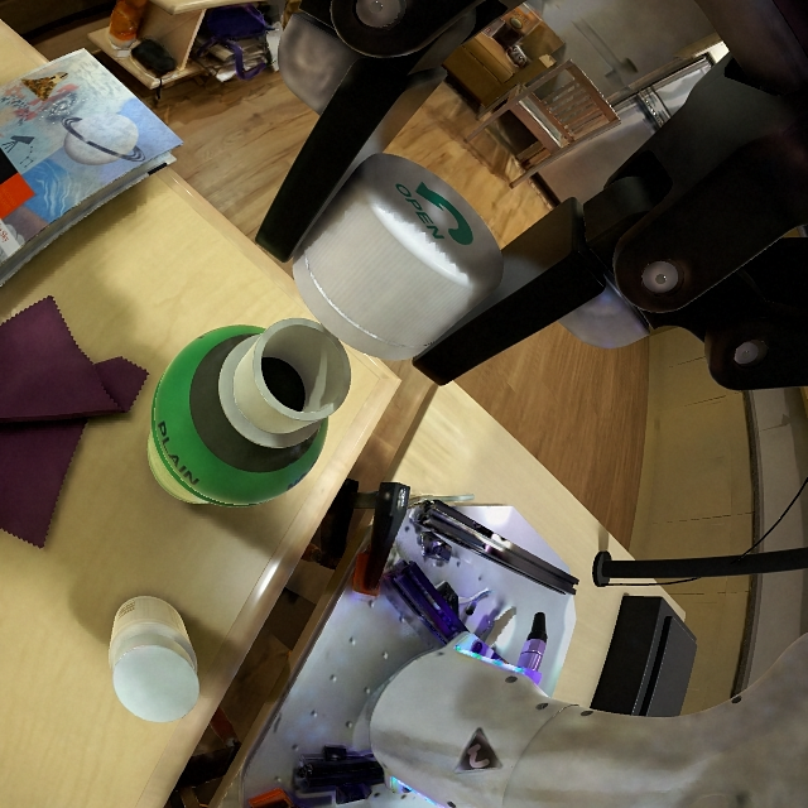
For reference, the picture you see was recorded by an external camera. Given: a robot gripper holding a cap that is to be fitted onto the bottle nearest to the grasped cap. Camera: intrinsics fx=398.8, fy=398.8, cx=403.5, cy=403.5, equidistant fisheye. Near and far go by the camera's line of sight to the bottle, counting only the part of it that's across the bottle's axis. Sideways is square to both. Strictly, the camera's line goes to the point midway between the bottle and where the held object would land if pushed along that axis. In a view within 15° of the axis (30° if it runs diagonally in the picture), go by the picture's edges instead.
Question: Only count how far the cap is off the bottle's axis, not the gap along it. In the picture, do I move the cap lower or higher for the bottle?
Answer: Move it lower in the picture.
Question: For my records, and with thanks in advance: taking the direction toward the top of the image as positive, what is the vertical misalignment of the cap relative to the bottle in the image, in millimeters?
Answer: +4.8 mm
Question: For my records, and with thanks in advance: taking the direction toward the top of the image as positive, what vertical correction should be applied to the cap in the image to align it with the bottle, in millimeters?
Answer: -4.8 mm
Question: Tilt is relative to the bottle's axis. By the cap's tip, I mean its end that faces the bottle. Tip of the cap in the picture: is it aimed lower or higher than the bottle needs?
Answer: lower
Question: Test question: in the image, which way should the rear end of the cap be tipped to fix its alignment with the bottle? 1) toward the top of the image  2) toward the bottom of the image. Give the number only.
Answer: 2
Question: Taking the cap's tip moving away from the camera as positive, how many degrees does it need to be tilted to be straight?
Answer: 10°
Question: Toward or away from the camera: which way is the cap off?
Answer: Away from the camera
